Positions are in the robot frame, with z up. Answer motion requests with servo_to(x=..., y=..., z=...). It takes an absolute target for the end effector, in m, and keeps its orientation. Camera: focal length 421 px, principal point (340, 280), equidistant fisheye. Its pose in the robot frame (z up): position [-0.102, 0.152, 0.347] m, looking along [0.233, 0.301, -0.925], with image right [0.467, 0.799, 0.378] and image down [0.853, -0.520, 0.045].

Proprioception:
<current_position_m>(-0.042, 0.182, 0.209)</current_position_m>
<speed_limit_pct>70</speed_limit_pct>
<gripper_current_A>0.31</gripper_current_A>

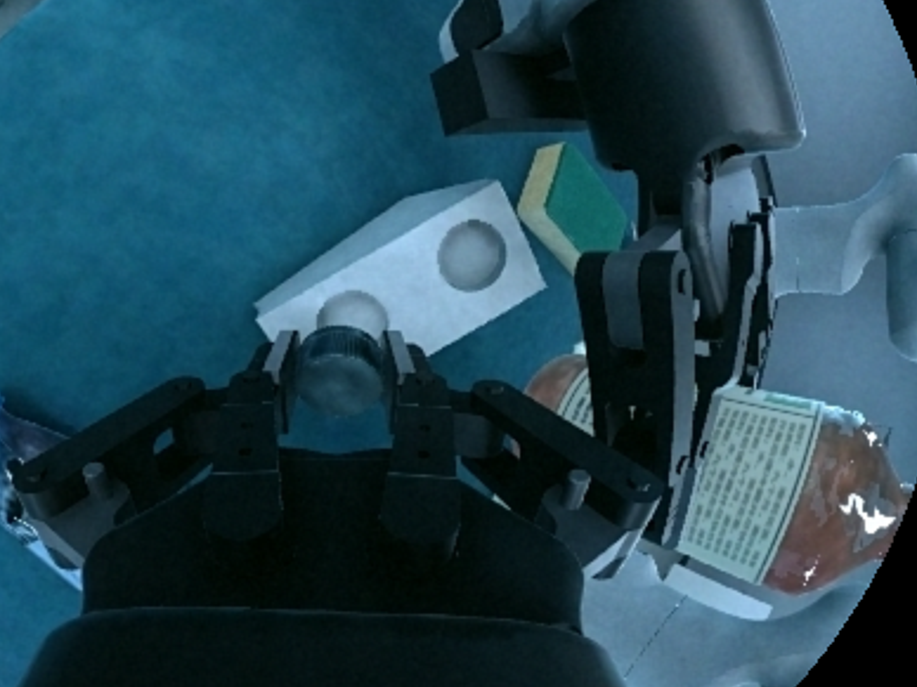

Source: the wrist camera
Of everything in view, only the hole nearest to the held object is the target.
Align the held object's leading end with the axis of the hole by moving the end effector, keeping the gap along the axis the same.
servo_to(x=-0.040, y=0.187, z=0.211)
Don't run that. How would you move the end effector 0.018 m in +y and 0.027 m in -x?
servo_to(x=-0.069, y=0.200, z=0.209)
